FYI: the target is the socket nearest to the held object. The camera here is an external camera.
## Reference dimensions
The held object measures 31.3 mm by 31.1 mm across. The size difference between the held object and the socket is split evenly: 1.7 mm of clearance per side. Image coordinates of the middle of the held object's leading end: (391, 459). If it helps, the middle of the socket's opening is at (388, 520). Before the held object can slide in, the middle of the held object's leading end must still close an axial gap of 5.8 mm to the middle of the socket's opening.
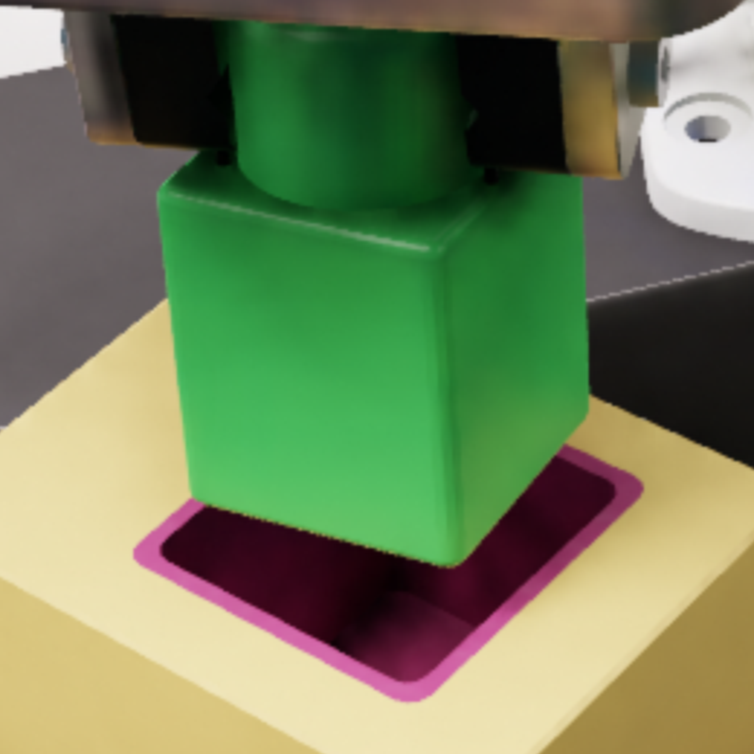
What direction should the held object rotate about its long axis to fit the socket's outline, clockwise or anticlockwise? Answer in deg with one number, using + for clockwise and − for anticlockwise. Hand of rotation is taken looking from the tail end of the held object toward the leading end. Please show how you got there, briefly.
Across its leading end, its midline runs from (259, 426) to (529, 493)
Matched to the socket, that would run from (277, 411) to (512, 509)
So it's rolled about 12° anticlockwise
So: 12
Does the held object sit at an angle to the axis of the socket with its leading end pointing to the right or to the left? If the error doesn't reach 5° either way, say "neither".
neither
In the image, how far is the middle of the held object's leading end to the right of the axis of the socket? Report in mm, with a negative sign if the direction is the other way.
1.1
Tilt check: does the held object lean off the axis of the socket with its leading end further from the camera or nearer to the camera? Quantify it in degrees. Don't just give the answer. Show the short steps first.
If it were straight, the held object would be seen about 48° from end-on
It's seen about 57° from end-on
Its tail end leans 57 - 48 = 9° further from the camera, so its leading end points nearer to the camera
So: Nearer, 9°
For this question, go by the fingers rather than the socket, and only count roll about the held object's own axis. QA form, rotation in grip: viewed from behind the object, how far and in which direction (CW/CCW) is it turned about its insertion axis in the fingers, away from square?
15° CW
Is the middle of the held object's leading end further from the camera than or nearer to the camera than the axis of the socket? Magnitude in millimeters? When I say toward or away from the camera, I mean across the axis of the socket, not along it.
Further, 2.7 mm
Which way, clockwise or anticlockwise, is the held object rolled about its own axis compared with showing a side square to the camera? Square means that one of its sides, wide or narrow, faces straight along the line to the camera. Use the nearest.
Clockwise
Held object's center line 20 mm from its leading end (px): (380, 289)
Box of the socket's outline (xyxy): [150, 367, 626, 690]
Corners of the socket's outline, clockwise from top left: (150, 552), (366, 367), (626, 488), (412, 690)
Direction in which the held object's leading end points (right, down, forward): [0.07, 0.83, 0.55]
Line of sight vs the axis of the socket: 47°
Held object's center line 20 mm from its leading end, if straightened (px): (374, 307)
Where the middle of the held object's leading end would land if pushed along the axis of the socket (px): (396, 501)
